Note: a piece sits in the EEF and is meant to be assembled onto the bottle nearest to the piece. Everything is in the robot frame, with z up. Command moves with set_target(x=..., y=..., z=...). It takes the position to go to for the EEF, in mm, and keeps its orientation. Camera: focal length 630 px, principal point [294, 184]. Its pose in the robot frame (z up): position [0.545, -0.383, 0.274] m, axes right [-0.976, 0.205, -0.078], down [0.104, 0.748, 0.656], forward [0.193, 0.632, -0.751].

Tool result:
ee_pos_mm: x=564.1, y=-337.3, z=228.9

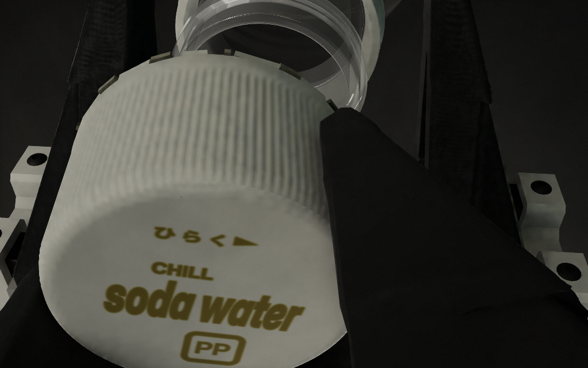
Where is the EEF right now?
x=564.1, y=-337.3, z=228.9
